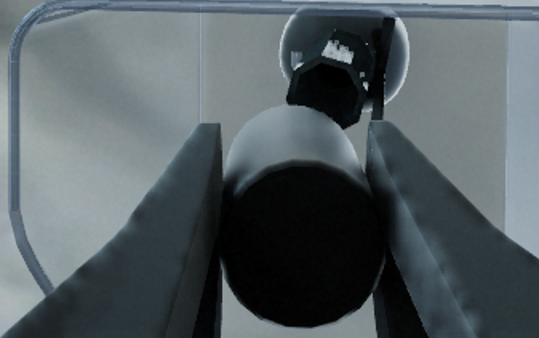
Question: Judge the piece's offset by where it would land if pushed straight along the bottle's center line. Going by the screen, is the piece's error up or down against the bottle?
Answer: The error is down on the screen.
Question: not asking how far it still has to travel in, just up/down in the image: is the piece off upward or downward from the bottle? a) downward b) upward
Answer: a
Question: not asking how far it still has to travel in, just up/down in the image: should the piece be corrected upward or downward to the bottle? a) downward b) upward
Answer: b
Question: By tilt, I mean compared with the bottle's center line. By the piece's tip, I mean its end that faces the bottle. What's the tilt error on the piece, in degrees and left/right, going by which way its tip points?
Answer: 9° left
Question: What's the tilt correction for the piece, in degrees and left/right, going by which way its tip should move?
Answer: 9° right
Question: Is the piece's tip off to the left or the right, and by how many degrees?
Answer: The left, 9°
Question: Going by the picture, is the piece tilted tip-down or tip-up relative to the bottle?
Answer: tip-down
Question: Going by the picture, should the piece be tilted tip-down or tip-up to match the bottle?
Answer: tip-up
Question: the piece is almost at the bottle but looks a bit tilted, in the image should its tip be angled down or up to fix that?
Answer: its tip should be angled up.
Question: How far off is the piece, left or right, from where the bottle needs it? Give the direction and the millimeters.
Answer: 2.7 mm left
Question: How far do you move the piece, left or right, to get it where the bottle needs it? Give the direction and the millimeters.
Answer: 2.7 mm right
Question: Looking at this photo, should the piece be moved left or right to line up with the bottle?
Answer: It should be moved right.
